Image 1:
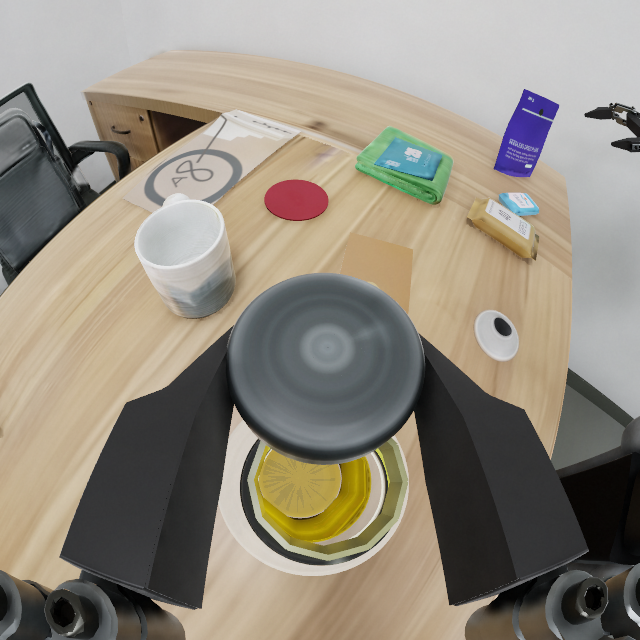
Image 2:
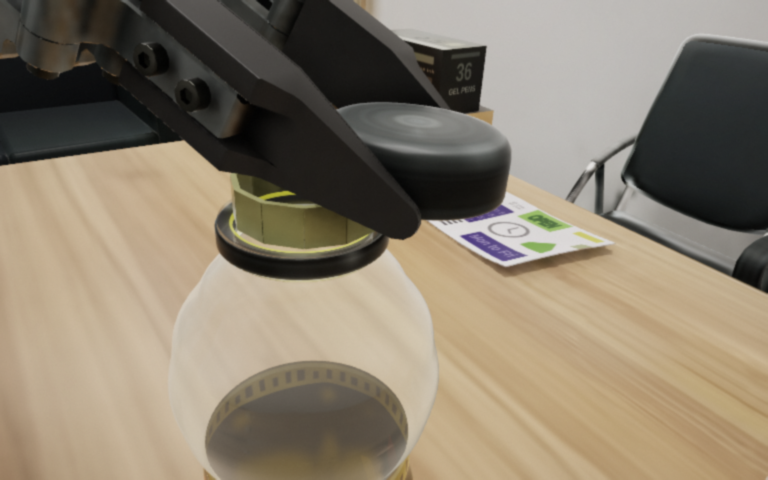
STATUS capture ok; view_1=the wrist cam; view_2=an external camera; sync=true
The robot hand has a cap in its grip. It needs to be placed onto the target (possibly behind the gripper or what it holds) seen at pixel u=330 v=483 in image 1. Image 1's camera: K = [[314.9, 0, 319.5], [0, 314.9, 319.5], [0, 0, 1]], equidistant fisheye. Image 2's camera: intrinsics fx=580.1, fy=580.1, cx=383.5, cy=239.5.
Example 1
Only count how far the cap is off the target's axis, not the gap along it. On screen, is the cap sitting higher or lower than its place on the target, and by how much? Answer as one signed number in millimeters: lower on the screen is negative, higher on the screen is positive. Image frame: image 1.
+24 mm

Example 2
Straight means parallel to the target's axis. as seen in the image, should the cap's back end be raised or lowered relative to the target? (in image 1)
it should be lowered.

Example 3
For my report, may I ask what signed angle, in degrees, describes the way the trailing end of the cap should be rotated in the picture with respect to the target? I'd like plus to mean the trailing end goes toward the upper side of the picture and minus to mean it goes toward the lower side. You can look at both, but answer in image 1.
-2.4°

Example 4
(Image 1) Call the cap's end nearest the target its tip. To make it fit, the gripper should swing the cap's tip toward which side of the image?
Left

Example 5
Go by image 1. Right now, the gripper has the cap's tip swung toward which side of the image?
Right

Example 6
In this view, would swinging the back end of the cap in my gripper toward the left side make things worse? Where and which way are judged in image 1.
Yes

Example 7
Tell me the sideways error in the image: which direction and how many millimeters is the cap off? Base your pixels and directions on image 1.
Left, 2 mm

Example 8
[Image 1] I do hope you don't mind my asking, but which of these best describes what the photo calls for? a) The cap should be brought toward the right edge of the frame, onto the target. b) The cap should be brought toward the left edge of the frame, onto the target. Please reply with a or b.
a
